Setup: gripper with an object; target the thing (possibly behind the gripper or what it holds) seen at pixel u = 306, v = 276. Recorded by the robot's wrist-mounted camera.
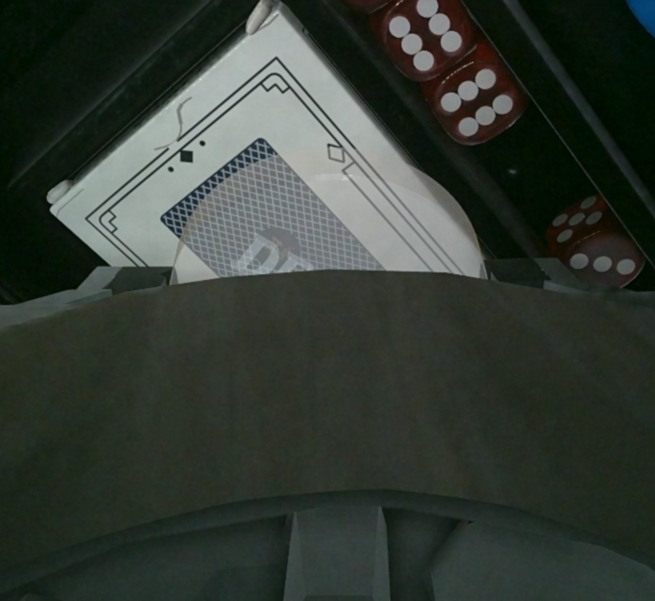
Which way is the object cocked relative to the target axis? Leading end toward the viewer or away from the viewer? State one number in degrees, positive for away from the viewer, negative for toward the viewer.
-4
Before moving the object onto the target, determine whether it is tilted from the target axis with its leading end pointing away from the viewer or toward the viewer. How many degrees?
4 degrees toward
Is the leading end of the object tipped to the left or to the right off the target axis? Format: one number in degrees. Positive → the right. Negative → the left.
-7
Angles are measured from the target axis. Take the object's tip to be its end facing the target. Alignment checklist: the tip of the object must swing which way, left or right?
right
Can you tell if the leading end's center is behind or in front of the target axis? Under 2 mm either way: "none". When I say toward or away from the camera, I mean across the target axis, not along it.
in front
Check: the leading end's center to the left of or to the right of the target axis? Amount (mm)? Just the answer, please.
5 mm right
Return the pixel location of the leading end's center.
(329, 280)
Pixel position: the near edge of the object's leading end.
(358, 147)
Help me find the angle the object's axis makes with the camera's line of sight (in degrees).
38
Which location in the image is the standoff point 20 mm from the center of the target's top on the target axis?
(294, 333)
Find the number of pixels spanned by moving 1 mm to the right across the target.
4.8
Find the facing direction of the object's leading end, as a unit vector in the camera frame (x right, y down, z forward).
[-0.04, -0.64, 0.77]
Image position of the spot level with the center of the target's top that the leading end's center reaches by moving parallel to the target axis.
(332, 265)
